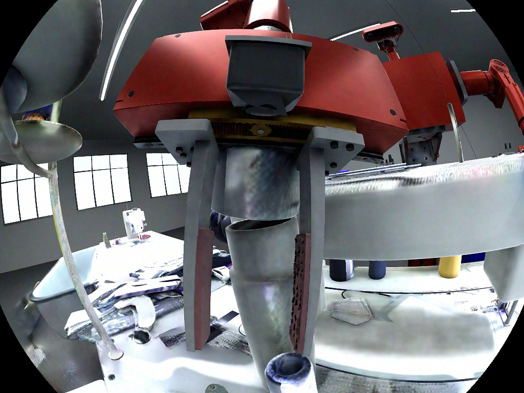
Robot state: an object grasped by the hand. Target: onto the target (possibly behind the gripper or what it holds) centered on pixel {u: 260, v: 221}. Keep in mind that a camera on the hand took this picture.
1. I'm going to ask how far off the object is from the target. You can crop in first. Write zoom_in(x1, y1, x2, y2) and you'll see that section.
zoom_in(180, 110, 320, 250)
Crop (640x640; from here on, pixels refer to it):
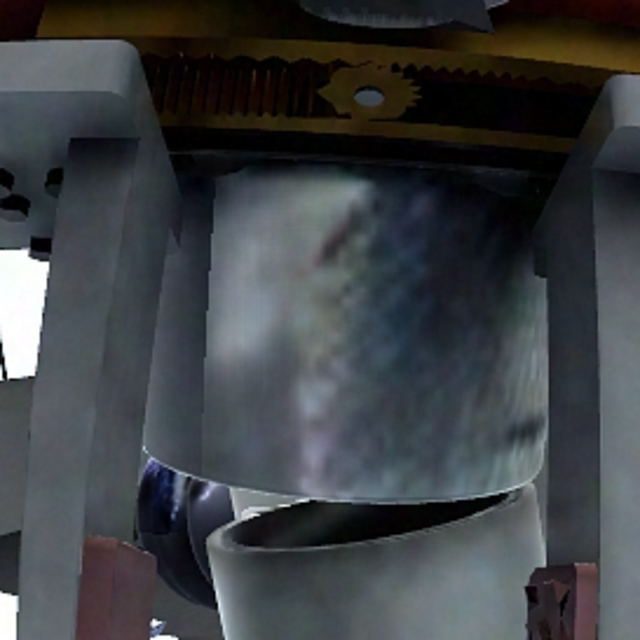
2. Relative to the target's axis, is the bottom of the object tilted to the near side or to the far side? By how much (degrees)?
7 degrees to the far side
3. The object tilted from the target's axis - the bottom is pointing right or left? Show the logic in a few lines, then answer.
Bottom at (341, 448)
30 mm back along its center line: (353, 259)
If it were straight, that would be at (310, 263)
The difference has a component of 42.9 px right
At about 6.39 px/mm, that's 42.9 / 6.39 = 6.7 mm
Its tail end leans asin(6.7 / 30) = 13° that way, so its bottom points left
So: left
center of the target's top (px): (369, 510)
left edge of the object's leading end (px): (142, 437)
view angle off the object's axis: 78 degrees
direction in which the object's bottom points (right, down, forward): [-0.07, 0.99, 0.15]
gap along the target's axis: 10.8 mm
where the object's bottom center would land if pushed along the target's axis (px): (352, 514)
